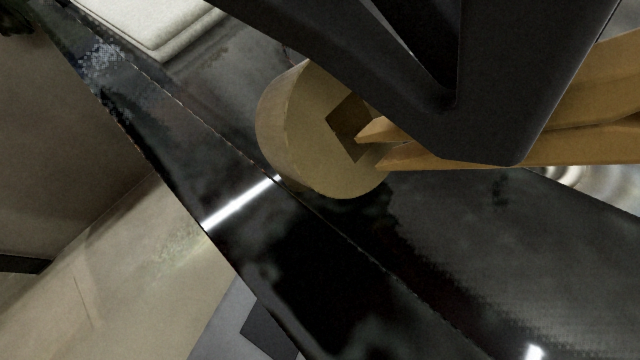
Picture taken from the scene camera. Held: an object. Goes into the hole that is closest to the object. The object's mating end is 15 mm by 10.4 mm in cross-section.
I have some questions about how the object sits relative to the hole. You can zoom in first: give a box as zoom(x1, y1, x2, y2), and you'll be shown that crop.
zoom(270, 60, 460, 250)
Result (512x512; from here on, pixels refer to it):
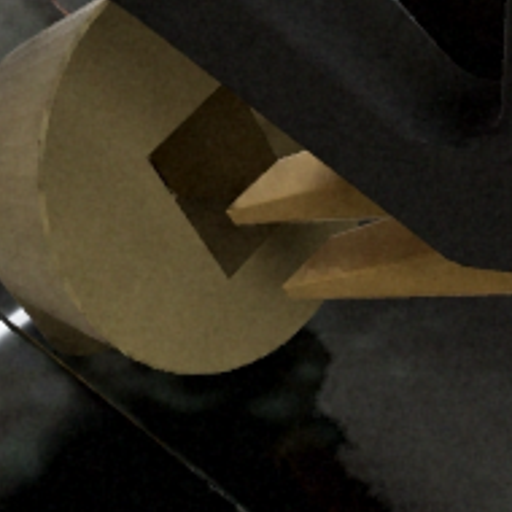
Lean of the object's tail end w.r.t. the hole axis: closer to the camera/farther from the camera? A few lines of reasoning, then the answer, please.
Leading end at (284, 230)
10 mm back along its center line: (335, 221)
If it were straight, that would be at (344, 236)
The difference has a component of 9.8 px closer to the camera
At about 6.07 px/mm, that's 9.8 / 6.07 = 1.6 mm
Its tail end leans asin(1.6 / 10) = 9° that way, so its leading end points farther from the camera
=> closer
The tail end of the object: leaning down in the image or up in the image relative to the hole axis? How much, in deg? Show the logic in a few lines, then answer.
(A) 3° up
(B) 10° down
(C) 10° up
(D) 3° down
Leading end at (284, 230)
10 mm back along its center line: (335, 221)
If it were straight, that would be at (344, 236)
The difference has a component of 14.9 px up in the image
At about 8.77 px/mm, that's 14.9 / 8.77 = 1.7 mm
Its tail end leans asin(1.7 / 10) = 10° that way, so its leading end points down in the image
=> C
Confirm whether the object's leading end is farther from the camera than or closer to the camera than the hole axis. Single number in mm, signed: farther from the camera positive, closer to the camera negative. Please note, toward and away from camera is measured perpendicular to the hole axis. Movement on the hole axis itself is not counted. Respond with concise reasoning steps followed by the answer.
Leading end at (284, 230), hole at (230, 181)
Gap along the axis ≈ 5.8 mm
Pushed straight in, it lands at (255, 227)
Its miss has a component of 29.4 px farther from the camera
Scale that way ≈ 5.76 px/mm
Offset = 29.4 / 5.76 = 5.1 mm
=> 5.1
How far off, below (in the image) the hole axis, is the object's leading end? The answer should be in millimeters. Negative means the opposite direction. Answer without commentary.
6.0
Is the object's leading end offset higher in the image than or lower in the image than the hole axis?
lower
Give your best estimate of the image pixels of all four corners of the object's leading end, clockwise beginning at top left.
(224, 210), (278, 160), (340, 249), (291, 299)
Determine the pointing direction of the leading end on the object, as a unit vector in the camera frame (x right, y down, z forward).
[-0.34, -0.04, 0.94]
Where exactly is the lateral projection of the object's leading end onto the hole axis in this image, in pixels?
(259, 181)
